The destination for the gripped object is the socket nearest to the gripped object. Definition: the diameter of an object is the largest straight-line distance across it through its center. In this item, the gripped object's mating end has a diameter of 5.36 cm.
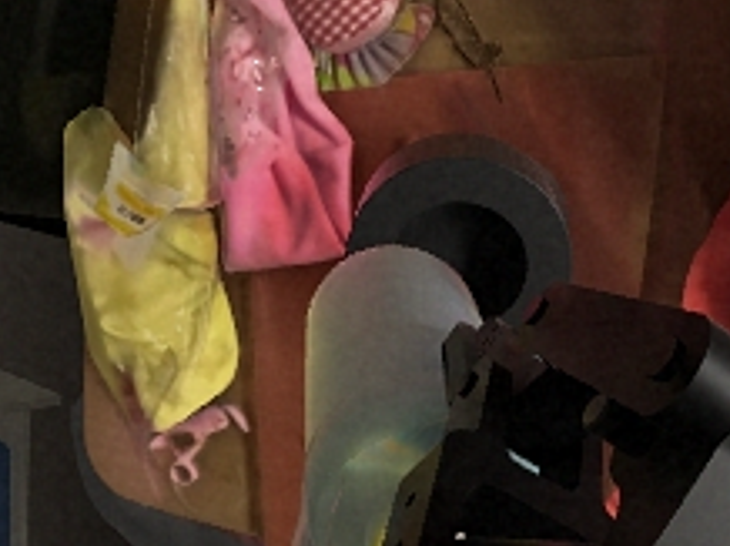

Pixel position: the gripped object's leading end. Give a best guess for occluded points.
(391, 321)
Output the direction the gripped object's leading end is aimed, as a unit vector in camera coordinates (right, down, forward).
[-0.17, -0.21, 0.96]
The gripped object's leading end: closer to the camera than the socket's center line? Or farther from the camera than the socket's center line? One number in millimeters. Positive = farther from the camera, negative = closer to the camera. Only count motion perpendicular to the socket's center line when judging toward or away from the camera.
-14.0
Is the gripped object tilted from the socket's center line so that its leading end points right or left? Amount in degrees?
8° left
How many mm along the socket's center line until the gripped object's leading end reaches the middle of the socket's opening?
Hard to tell from this far: about 55 to 90 mm. A closer look would settle it.
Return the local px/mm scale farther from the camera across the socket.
2.2
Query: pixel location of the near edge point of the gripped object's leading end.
(394, 244)
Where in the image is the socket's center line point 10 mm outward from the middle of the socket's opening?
(458, 277)
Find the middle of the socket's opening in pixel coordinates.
(458, 267)
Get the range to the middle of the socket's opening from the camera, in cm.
33.8 cm
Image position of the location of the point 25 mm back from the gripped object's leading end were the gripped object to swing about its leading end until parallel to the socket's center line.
(385, 360)
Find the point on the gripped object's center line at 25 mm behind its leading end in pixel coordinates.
(397, 354)
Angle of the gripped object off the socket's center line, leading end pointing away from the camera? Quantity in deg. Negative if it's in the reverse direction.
5
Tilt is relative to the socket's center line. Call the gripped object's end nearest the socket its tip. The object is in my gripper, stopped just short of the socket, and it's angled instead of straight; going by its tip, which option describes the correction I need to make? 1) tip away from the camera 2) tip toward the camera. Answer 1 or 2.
2
